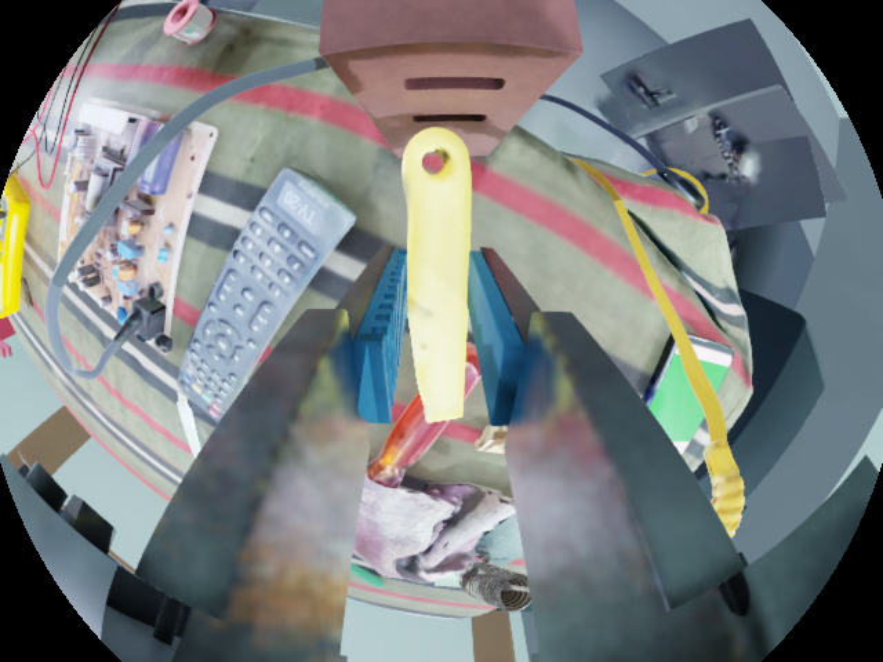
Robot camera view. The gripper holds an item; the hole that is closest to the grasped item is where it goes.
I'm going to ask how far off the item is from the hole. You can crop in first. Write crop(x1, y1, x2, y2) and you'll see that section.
crop(300, 0, 640, 340)
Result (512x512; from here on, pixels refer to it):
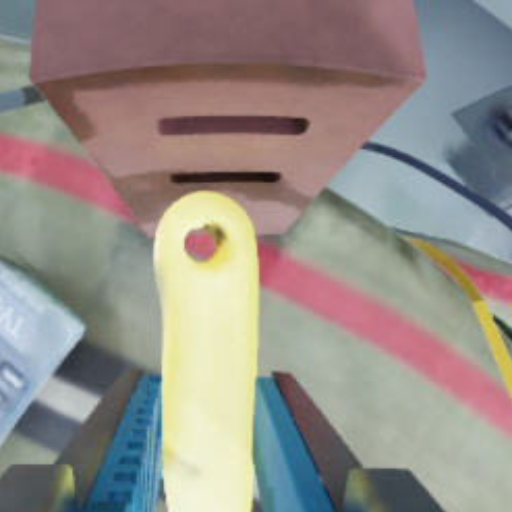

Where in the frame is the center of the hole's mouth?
[226, 177]

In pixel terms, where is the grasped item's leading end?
[206, 192]

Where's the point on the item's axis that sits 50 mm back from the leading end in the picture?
[211, 462]

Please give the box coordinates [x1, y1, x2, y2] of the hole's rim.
[170, 171, 282, 183]

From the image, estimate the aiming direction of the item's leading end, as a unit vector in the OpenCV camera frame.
[-0.02, -0.93, -0.37]

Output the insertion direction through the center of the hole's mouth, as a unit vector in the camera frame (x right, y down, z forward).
[-0.03, -0.93, -0.35]

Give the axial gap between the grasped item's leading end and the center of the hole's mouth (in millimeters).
5 mm

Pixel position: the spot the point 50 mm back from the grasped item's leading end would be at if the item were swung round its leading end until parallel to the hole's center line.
[215, 463]

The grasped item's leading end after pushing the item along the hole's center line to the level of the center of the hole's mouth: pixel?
[205, 164]

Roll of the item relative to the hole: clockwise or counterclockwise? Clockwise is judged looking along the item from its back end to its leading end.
Clockwise

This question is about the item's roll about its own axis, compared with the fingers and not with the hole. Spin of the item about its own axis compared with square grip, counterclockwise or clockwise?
Clockwise

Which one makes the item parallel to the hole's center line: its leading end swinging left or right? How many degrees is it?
Left, 1 deg

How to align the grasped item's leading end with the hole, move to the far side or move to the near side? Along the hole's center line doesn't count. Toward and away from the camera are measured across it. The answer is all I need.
Far side

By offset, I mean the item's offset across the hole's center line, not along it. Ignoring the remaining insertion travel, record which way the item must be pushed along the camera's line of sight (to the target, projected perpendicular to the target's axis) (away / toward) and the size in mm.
Away, 8 mm
